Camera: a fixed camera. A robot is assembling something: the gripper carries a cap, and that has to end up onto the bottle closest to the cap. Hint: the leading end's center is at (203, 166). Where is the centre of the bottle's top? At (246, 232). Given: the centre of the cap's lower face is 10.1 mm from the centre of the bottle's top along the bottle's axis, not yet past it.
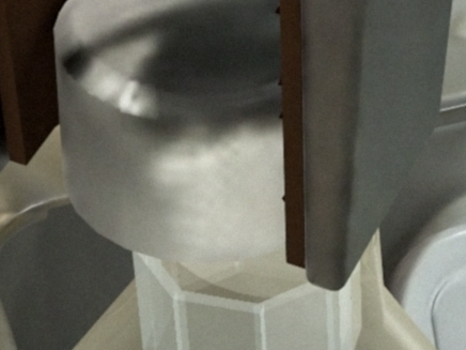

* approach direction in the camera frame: [0.08, 0.80, 0.59]
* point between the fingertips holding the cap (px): (203, 139)

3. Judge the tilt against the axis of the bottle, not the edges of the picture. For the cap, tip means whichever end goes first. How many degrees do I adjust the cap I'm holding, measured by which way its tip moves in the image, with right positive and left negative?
2°

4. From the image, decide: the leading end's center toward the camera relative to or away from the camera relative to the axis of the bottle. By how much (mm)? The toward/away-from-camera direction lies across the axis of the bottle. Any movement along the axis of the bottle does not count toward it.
toward, 0.3 mm
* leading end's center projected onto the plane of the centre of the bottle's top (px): (207, 236)

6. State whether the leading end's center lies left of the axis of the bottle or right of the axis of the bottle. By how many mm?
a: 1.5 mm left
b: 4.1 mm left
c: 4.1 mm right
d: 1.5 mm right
b
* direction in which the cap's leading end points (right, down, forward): [0.04, 0.81, 0.58]

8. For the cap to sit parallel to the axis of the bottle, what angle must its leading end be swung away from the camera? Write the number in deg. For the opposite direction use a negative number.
1
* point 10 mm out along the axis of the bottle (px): (242, 162)
